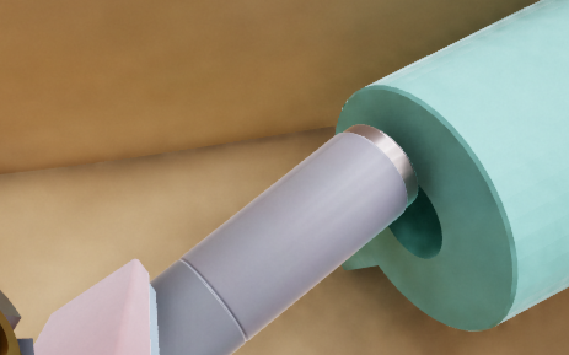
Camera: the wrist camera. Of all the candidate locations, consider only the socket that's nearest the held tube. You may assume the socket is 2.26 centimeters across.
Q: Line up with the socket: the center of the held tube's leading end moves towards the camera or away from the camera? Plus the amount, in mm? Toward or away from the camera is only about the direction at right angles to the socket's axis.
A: 8.7 mm away
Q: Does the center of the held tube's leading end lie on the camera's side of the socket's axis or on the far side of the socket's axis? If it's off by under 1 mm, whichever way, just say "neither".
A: Camera's side
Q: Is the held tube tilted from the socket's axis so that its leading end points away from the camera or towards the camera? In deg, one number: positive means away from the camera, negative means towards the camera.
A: 2.3
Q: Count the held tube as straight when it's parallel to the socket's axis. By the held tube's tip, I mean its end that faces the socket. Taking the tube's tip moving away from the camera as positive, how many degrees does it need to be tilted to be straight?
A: -2.3°
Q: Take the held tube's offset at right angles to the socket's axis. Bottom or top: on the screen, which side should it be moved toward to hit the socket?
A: bottom
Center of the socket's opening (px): [407, 215]
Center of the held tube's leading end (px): [379, 165]
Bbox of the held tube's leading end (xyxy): [344, 123, 419, 204]
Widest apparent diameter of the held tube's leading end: 98 px
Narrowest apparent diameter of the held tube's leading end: 52 px
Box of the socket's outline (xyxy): [377, 170, 442, 258]
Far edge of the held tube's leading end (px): [360, 178]
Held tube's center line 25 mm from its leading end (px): [291, 236]
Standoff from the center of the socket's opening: 4.8 mm
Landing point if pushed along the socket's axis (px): [399, 155]
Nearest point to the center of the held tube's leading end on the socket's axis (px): [389, 224]
